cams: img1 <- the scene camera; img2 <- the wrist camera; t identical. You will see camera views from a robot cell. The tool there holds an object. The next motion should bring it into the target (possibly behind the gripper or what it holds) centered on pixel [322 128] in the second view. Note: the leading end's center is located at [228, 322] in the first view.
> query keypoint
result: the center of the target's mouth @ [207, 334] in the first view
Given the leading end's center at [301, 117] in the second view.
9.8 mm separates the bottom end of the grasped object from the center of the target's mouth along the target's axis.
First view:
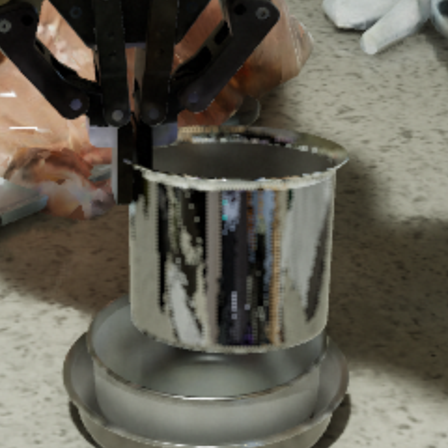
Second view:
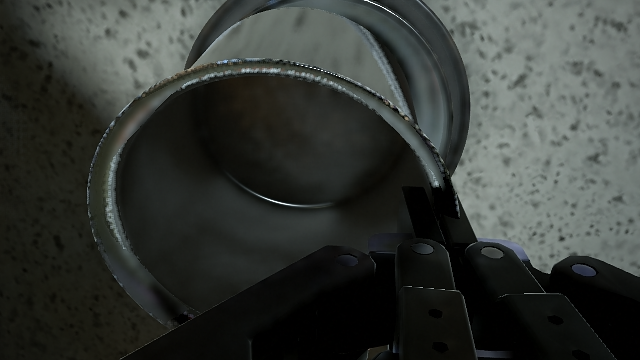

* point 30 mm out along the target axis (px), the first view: [207, 277]
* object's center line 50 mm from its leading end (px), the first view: [231, 216]
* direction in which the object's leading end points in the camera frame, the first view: [-0.02, 0.98, 0.21]
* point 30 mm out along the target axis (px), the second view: [320, 150]
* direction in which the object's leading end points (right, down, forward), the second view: [0.08, -0.52, 0.85]
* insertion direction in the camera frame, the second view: [0.03, -0.36, 0.93]
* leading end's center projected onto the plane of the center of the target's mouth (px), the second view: [302, 111]
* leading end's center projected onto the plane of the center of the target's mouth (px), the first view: [228, 341]
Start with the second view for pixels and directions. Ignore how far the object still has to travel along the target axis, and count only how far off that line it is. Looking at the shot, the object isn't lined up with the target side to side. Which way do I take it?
Right
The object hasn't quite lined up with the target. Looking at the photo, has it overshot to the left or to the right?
It has overshot to the left.
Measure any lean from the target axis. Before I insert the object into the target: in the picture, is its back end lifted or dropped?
Dropped
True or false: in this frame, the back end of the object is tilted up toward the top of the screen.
False
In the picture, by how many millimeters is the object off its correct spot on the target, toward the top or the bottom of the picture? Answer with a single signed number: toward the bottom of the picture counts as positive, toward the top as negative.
-7 mm
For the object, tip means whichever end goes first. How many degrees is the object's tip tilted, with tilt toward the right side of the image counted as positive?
2.8°
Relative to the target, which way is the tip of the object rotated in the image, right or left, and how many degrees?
Right, 2.8 degrees
